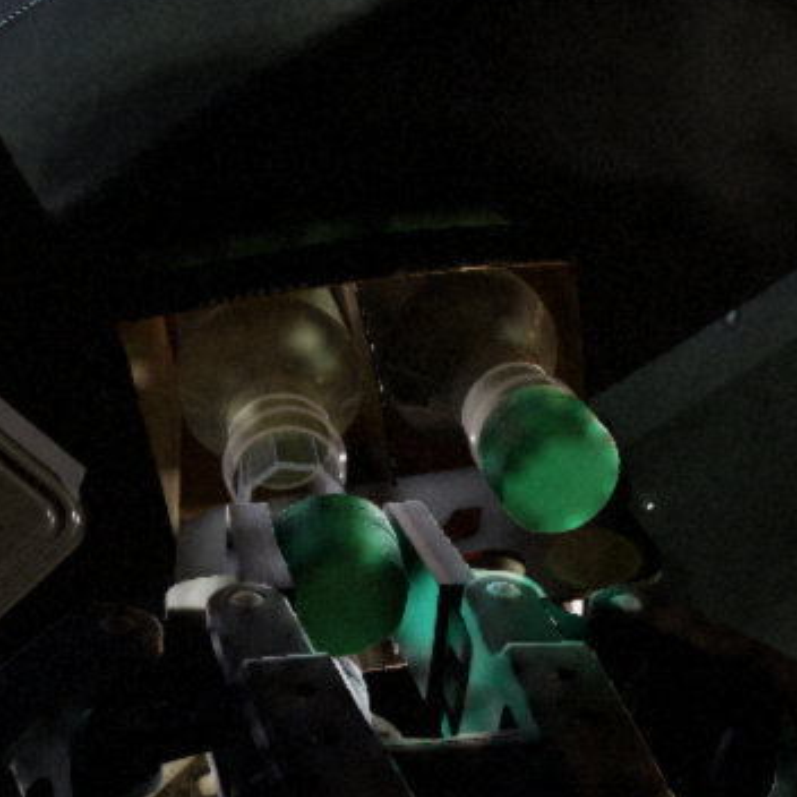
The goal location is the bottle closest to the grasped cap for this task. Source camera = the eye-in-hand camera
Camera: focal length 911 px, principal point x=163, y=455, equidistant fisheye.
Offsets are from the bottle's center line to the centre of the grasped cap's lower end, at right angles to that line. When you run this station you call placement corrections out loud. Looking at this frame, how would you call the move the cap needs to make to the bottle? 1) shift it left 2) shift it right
1

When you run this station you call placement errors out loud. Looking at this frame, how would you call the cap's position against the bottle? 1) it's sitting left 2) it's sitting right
2

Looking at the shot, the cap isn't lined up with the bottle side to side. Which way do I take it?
Left

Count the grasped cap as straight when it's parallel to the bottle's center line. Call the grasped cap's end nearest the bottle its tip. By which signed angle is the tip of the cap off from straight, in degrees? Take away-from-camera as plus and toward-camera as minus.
-9°

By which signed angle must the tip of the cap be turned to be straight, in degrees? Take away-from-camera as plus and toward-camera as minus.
+9°

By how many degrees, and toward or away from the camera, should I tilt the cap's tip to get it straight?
9 degrees, away from the camera.

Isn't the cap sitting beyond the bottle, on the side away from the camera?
Yes

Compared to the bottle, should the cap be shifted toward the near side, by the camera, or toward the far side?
Toward the near side, 6.6 mm.
